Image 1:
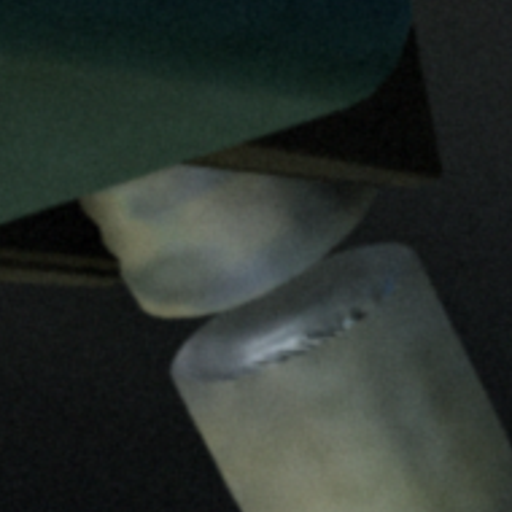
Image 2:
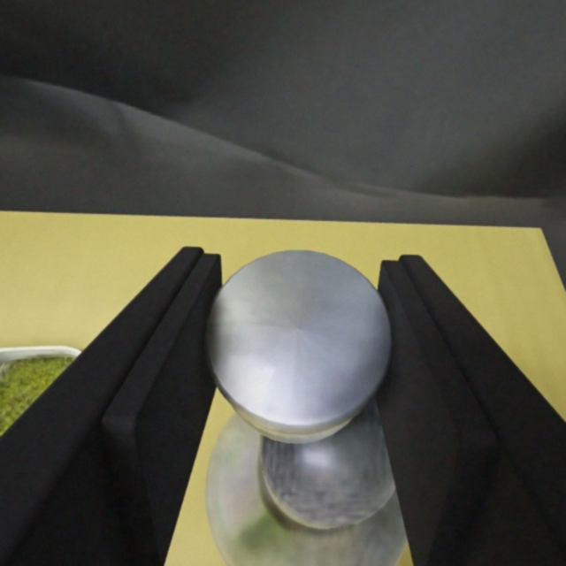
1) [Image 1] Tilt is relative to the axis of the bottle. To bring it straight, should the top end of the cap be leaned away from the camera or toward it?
Lean it 5.0 degrees away from the camera.
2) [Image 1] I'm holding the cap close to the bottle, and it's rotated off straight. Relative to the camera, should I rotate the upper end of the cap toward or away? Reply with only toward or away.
away
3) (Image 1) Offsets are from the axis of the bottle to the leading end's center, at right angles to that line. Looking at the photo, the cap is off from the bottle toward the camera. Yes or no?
No
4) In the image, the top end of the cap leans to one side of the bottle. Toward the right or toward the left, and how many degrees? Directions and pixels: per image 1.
Toward the left, 4.5°
